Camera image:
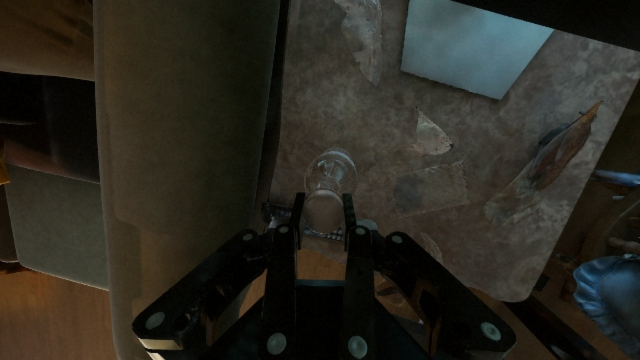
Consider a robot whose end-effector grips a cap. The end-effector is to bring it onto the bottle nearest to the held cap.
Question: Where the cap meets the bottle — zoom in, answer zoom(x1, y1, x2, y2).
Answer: zoom(280, 140, 380, 240)
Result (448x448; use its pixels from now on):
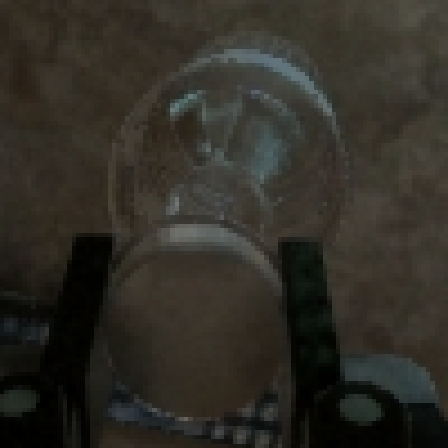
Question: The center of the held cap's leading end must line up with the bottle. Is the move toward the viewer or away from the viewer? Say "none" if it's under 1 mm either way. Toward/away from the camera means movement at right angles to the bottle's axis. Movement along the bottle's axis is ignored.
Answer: away
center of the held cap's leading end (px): [197, 302]
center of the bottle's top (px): [216, 226]
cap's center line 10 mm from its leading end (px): [191, 324]
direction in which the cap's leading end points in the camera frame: [0.10, -0.20, 0.97]
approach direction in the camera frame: [0.10, -0.22, 0.97]
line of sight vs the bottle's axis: 16°
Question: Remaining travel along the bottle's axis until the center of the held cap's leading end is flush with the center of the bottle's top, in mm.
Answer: Unclear from this far: probably 54 to 77 mm. A closer look would settle it.
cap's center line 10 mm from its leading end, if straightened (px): [191, 325]
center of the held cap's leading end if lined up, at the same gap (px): [191, 327]
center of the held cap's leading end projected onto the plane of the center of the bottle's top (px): [221, 207]
